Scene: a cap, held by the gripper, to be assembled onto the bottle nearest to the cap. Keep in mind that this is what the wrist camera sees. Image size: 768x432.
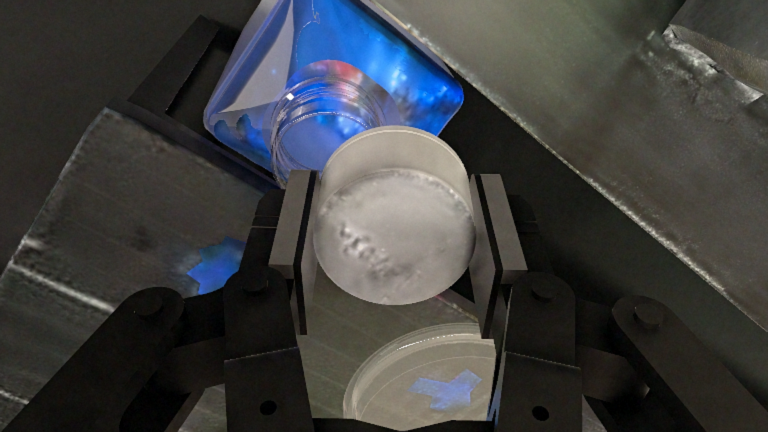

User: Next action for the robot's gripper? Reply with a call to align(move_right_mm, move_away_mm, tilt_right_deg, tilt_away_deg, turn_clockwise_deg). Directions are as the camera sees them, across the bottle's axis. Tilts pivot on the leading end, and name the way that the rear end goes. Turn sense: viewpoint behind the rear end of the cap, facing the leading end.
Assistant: align(-17.0, -3.4, 6, 0, 0)
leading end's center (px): (394, 195)
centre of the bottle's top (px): (328, 164)
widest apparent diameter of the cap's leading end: 150 px
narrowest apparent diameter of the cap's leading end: 131 px
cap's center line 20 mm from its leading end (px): (394, 235)
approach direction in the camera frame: [-0.10, -0.51, 0.86]
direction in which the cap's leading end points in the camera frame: [0.01, -0.52, 0.86]
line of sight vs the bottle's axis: 25.5°
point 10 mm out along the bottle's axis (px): (329, 179)
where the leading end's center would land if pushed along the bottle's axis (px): (387, 166)
